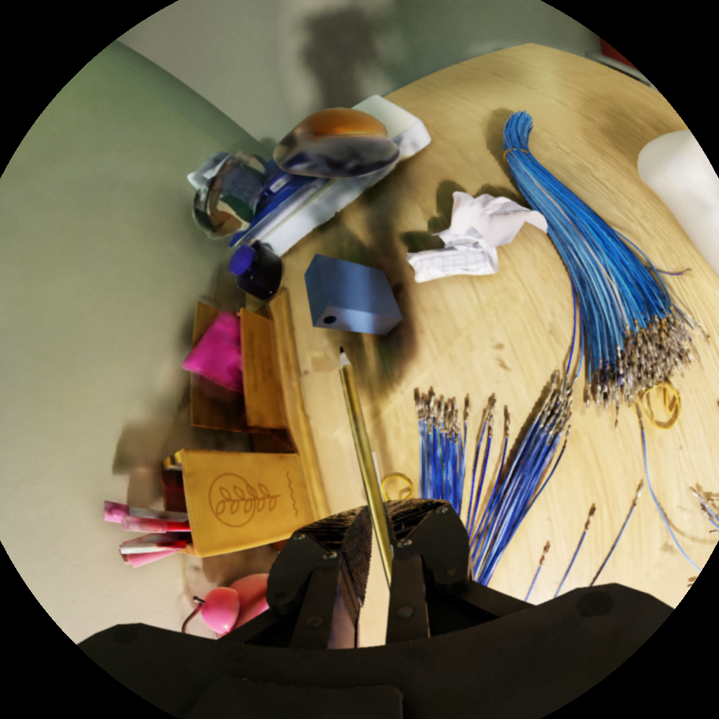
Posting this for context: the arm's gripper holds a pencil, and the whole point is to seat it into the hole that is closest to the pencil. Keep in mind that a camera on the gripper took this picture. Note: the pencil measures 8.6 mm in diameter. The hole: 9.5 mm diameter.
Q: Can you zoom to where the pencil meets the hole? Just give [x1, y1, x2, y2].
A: [280, 280, 400, 400]
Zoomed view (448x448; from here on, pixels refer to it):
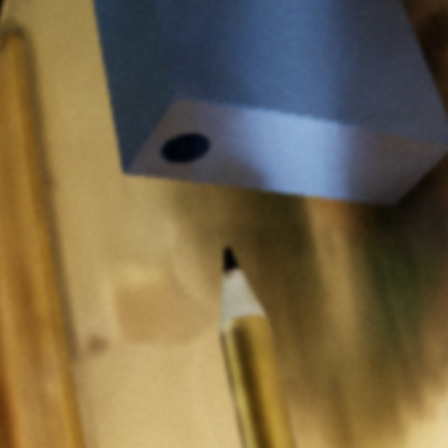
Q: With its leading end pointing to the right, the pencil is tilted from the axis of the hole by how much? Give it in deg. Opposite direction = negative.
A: 1.4
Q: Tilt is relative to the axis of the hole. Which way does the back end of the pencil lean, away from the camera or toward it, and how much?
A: Away from the camera, 4.2 degrees.
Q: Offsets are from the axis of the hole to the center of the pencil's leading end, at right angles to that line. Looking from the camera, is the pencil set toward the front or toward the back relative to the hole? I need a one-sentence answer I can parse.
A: It is set toward the front.
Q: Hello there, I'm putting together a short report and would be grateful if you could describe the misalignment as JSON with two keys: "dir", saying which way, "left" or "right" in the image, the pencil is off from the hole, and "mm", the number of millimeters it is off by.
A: {"dir": "right", "mm": 3.2}
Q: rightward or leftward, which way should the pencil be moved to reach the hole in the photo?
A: leftward
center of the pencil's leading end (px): [226, 246]
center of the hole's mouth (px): [185, 148]
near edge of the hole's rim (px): [182, 134]
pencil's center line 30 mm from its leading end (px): [262, 415]
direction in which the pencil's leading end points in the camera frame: [-0.21, -0.91, 0.36]
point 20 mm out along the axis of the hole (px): [206, 239]
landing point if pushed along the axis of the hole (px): [198, 126]
